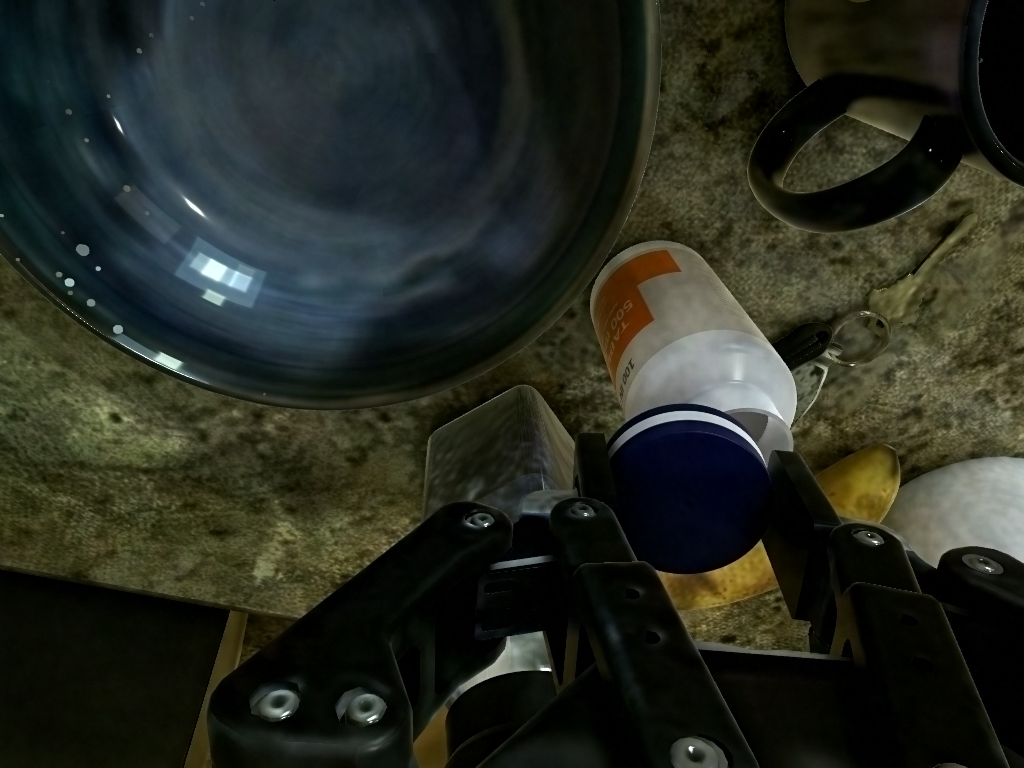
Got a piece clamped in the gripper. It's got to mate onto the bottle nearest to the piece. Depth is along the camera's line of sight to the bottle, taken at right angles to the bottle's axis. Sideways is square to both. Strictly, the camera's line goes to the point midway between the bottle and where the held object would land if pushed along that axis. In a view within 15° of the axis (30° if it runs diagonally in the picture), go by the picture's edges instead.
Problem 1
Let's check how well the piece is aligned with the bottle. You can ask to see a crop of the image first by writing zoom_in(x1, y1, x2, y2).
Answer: zoom_in(500, 320, 890, 710)
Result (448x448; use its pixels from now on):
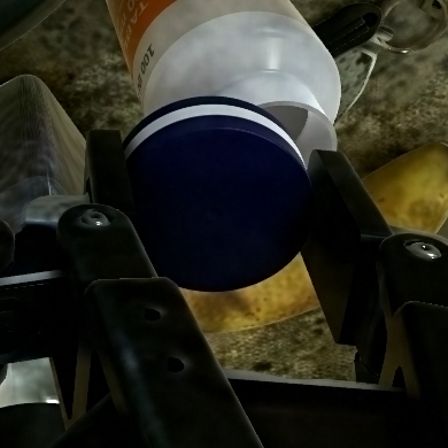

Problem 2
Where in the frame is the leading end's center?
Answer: [206, 179]

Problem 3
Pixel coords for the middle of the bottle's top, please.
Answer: [270, 156]

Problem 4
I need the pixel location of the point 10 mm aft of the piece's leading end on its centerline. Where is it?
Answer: [212, 204]

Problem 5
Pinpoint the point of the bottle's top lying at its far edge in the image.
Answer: [290, 201]

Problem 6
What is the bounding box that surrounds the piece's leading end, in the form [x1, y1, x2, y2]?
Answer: [112, 94, 303, 256]

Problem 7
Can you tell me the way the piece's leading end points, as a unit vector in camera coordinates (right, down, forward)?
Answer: [0.10, -0.40, 0.91]

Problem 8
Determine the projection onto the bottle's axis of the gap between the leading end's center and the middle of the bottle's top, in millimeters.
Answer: 15.7

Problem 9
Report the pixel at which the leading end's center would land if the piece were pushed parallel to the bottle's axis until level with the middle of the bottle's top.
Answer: [188, 136]

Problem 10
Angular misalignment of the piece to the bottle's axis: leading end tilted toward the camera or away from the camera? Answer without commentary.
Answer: Away

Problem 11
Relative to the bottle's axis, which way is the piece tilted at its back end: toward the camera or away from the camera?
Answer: Toward

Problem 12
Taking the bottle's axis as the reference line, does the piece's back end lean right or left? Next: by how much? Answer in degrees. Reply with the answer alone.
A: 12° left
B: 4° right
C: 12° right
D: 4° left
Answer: D

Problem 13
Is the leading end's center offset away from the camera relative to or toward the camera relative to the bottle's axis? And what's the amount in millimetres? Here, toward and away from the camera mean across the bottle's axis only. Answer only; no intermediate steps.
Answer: 15.2 mm toward

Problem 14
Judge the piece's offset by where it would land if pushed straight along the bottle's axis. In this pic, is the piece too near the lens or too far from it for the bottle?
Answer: Too near

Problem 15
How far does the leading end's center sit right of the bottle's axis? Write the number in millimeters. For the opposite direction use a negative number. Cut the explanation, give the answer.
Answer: -14.9

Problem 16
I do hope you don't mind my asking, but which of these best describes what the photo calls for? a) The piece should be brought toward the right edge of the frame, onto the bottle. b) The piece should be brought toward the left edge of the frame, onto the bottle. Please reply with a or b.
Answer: a
